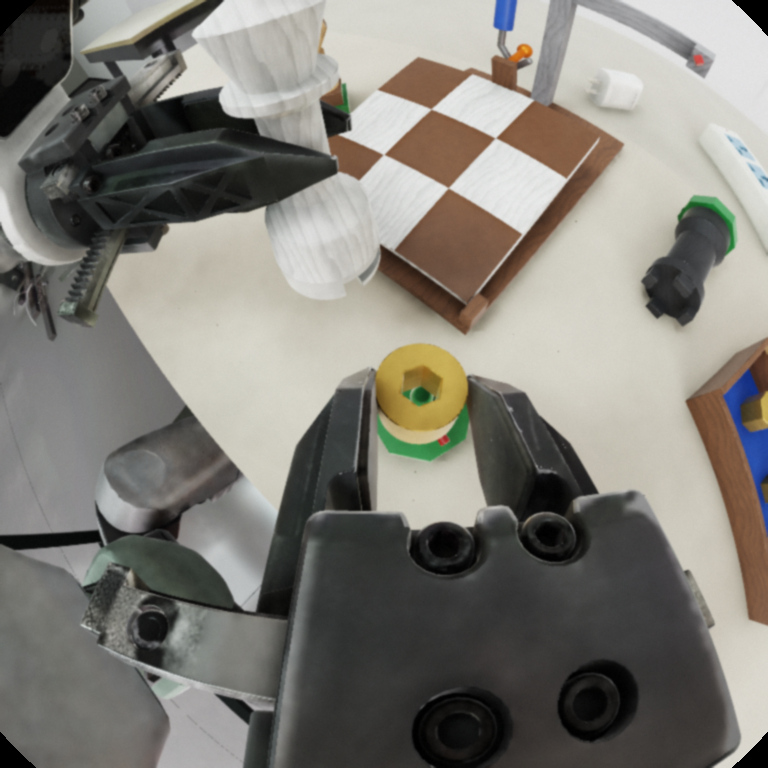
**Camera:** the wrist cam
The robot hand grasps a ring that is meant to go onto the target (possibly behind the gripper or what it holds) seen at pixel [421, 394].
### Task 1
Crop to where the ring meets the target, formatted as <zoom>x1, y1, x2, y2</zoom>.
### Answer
<zoom>370, 340, 500, 470</zoom>
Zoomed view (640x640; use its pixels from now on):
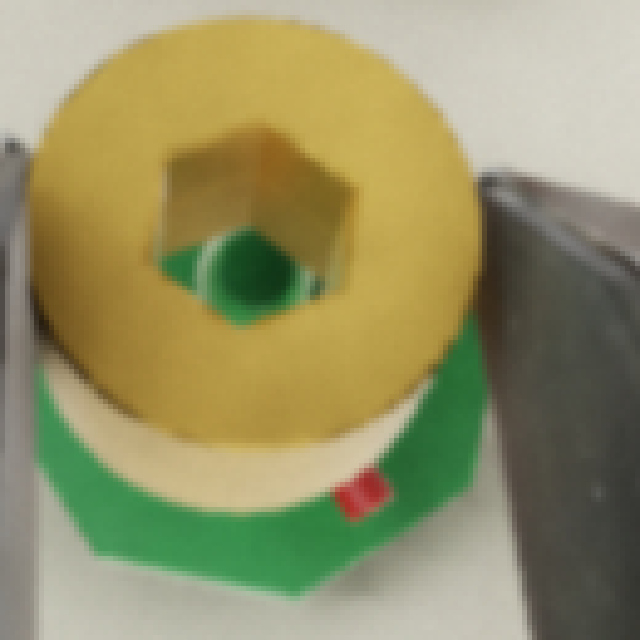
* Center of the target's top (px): [254, 269]
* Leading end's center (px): [236, 316]
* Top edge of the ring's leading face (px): [230, 131]
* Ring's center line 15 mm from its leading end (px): [250, 234]
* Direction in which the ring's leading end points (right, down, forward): [0.03, 0.36, 0.93]
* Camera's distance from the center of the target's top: 13.3 cm

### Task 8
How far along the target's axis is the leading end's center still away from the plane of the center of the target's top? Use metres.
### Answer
Can't tell exactly when looking along the axis: probably 0.0110 to 0.0250 m. A side view would settle it.
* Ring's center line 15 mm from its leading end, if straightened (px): [237, 265]
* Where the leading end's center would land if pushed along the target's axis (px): [235, 362]

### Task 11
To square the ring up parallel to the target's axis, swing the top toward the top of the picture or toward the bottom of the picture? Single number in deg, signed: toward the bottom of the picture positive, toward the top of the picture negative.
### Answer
7

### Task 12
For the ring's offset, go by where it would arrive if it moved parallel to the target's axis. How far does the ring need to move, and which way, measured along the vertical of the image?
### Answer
7.1 mm toward the top

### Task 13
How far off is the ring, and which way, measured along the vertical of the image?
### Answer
7.1 mm toward the bottom

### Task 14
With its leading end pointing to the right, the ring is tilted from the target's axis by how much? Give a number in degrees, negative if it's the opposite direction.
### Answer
-3

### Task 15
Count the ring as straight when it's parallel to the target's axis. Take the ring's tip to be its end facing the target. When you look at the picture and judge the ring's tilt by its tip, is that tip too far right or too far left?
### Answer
The tip is too far left.
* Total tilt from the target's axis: 8°
